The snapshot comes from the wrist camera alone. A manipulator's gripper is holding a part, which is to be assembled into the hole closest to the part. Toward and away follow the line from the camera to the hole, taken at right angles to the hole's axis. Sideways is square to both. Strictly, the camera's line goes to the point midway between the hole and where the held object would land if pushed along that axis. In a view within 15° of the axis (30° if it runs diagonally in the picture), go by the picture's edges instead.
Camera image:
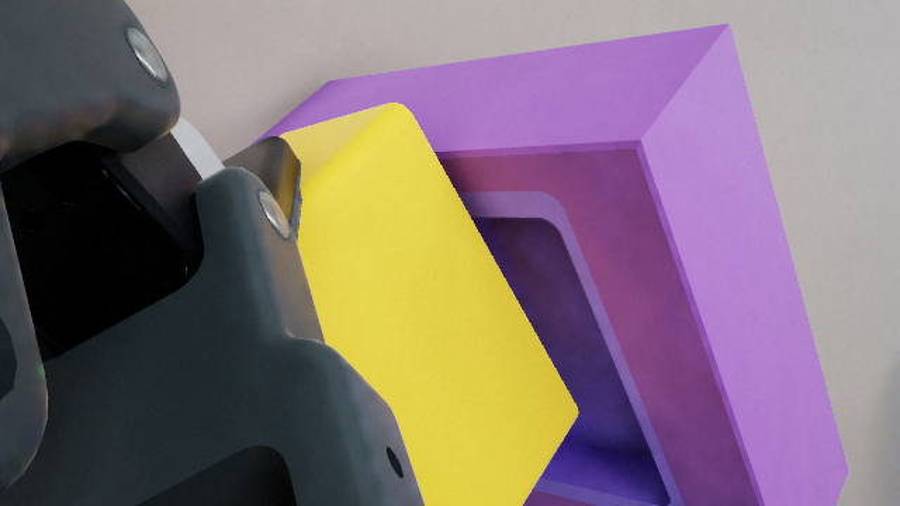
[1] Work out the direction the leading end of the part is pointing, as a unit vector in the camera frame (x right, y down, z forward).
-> [0.51, -0.60, 0.61]
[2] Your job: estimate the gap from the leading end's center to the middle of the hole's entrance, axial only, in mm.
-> 2.8 mm
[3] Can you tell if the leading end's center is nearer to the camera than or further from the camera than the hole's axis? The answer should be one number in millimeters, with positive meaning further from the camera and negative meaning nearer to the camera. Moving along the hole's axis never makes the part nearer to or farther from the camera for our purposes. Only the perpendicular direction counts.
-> -5.7
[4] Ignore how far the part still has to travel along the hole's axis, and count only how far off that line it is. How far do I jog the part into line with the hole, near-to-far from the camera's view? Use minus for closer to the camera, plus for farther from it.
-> +5.7 mm
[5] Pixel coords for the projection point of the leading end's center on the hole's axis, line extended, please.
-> [531, 378]
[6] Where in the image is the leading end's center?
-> [432, 277]
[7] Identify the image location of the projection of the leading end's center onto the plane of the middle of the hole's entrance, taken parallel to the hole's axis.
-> [441, 267]
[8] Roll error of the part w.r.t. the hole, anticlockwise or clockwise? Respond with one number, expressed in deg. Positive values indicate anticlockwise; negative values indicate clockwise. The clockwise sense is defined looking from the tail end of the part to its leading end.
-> 6
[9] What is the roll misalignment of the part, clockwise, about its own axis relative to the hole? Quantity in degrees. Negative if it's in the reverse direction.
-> -6
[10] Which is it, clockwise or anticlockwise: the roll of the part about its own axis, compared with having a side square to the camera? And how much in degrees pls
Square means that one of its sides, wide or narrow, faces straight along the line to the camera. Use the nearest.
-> Clockwise, 30°
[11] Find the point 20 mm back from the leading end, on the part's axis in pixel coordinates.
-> [362, 359]
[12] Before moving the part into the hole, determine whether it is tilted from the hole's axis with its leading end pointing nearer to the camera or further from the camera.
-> Further
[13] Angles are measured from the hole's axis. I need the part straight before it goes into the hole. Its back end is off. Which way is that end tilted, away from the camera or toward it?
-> Toward the camera.
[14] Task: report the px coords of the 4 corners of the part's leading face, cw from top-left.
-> [275, 134], [405, 96], [585, 418], [452, 411]
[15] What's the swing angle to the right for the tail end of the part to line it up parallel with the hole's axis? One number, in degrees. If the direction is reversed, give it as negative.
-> -1
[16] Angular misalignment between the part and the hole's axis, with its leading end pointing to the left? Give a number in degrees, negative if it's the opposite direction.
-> 1
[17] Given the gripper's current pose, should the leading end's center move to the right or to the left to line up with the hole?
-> Right
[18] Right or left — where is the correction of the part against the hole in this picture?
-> Right
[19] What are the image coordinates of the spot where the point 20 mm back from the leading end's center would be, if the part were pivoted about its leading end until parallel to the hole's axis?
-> [360, 360]
